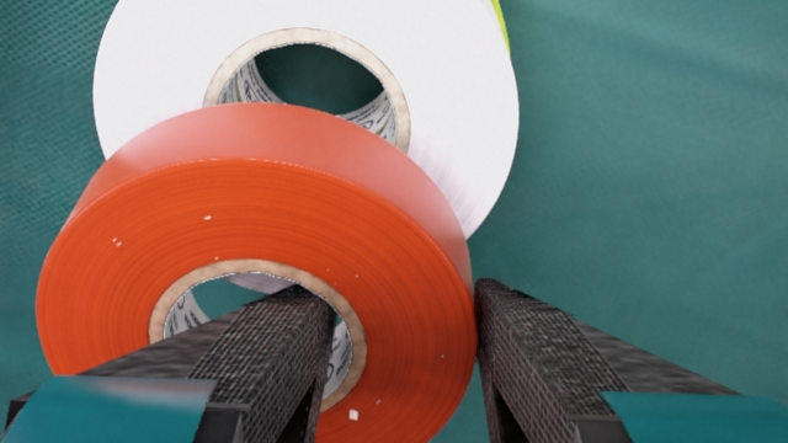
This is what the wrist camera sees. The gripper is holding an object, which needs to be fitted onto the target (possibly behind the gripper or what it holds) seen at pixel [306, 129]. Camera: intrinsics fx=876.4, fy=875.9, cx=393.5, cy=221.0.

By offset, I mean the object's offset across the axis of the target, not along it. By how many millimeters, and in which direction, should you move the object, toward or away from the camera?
29 mm toward the camera
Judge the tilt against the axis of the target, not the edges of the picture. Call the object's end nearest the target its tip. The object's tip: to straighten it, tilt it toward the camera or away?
Away, by 3°.
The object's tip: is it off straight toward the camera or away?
Toward, by 3°.
